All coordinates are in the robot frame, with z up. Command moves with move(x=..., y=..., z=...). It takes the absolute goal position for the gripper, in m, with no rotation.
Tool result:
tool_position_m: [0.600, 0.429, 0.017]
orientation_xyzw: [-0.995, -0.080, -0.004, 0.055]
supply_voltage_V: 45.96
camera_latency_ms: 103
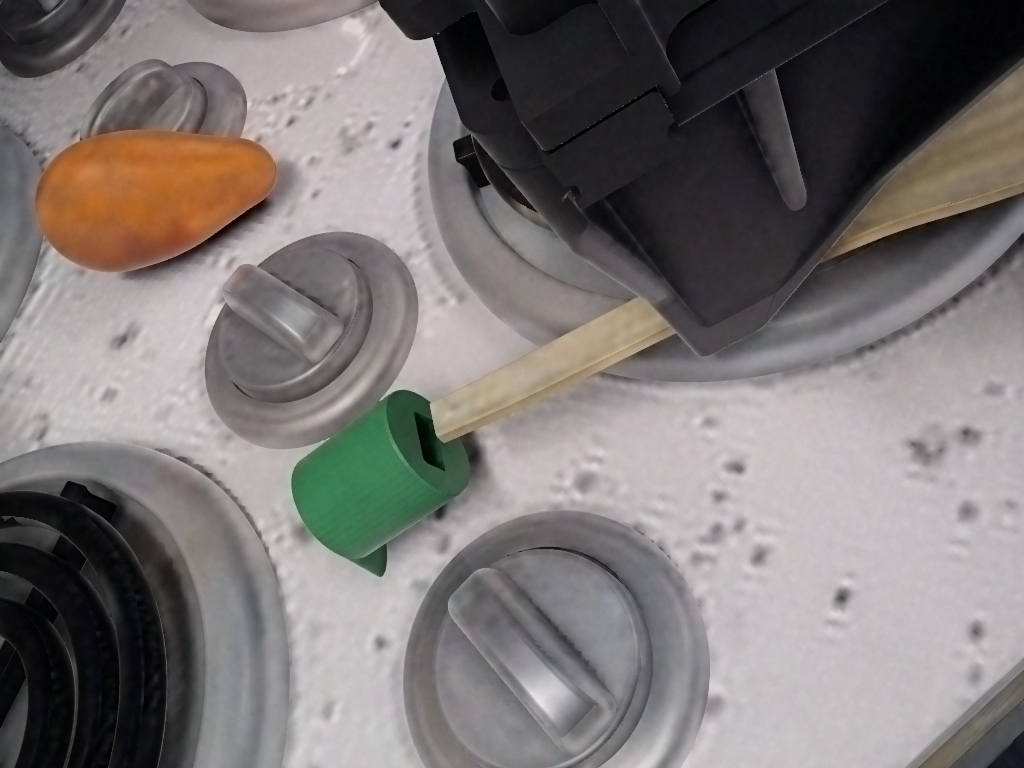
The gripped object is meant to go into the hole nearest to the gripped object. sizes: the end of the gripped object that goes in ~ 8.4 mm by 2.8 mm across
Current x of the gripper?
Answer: 0.600
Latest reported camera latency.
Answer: 103 ms
